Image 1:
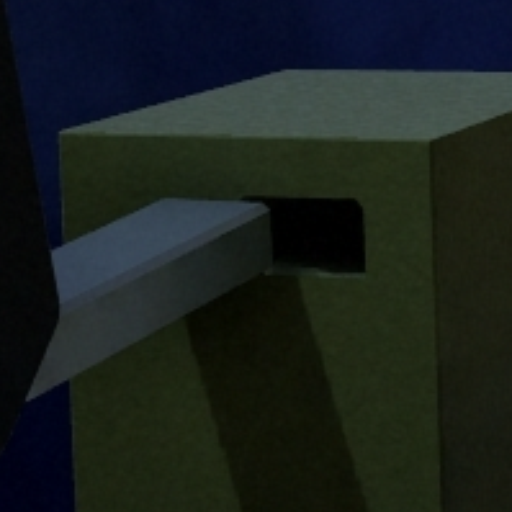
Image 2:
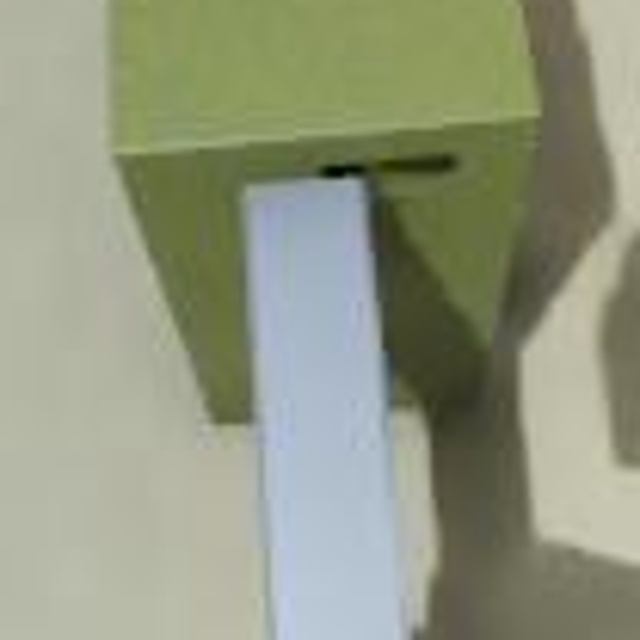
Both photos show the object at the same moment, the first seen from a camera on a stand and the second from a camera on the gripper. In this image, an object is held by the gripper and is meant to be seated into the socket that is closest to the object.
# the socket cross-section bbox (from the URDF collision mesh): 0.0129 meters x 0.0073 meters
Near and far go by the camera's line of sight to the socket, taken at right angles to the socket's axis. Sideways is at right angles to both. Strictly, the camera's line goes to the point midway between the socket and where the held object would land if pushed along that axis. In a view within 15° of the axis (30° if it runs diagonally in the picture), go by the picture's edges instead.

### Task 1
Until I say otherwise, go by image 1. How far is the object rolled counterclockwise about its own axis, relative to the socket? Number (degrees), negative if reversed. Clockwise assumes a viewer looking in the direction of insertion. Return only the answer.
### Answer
-1
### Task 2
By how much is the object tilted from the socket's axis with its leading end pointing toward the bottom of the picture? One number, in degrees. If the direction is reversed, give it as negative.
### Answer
-3
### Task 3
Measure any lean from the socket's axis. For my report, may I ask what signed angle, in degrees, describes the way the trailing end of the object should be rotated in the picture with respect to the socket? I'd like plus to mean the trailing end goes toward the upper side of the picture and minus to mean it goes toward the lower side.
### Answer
+3°
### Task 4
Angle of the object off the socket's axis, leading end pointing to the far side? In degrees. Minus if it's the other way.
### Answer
-2
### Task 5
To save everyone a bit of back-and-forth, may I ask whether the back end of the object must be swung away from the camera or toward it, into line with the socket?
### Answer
Toward
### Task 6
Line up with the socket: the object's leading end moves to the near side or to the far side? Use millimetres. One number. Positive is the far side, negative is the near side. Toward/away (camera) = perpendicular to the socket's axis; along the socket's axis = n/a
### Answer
-7.6
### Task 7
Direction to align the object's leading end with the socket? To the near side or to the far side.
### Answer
near side
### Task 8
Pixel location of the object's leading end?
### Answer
(214, 232)
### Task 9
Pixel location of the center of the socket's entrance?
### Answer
(300, 236)
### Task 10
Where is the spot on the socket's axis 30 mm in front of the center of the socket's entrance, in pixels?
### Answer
(150, 296)
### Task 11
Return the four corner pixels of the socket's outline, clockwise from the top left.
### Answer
(235, 195), (363, 199), (365, 278), (238, 273)
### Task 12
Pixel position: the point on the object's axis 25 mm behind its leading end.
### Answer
(85, 297)
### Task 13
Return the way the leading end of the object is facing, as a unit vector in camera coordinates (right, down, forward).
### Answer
[0.38, -0.16, 0.91]
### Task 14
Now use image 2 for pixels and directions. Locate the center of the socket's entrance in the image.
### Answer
(389, 179)
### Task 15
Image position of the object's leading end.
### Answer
(304, 194)
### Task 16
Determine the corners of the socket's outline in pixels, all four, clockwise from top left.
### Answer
(320, 166), (459, 153), (455, 191), (324, 203)
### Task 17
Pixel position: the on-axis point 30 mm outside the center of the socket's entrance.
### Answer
(426, 486)
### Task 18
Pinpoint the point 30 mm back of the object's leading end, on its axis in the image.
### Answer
(329, 509)
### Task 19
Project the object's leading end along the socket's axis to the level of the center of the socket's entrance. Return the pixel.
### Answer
(303, 185)
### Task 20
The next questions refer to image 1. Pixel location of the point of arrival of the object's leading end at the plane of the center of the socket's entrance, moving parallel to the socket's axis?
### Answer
(219, 230)
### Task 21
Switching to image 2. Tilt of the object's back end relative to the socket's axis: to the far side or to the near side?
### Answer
far side
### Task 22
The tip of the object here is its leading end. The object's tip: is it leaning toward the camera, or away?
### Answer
toward
